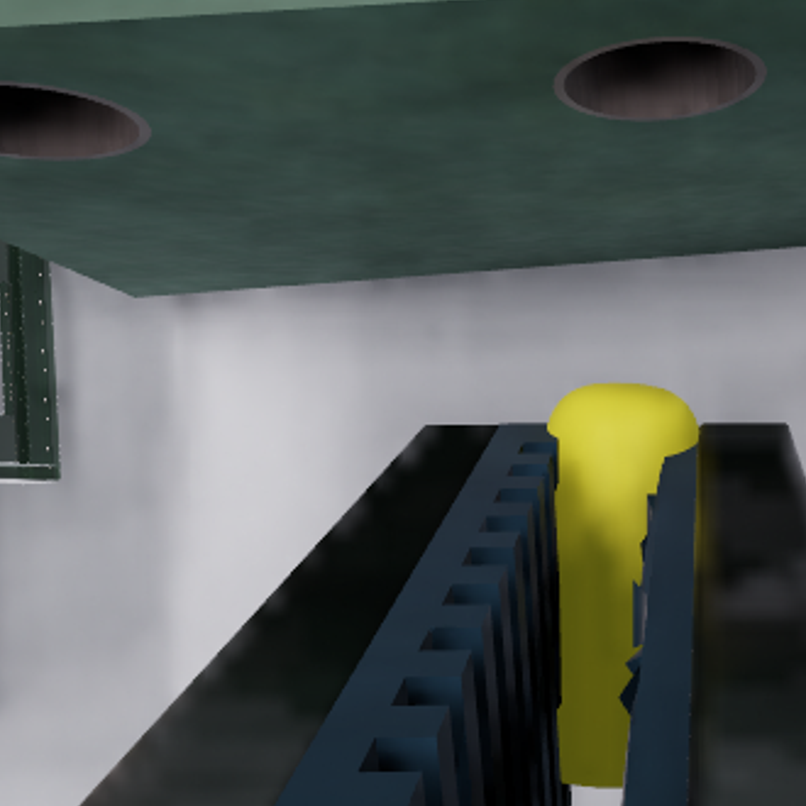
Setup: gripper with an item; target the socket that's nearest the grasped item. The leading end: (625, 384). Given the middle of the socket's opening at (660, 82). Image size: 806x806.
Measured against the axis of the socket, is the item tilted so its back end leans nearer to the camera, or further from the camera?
further
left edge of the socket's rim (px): (564, 89)
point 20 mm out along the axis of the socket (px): (688, 394)
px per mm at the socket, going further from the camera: 6.1
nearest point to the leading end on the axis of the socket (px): (687, 379)
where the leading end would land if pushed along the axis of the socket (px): (598, 83)
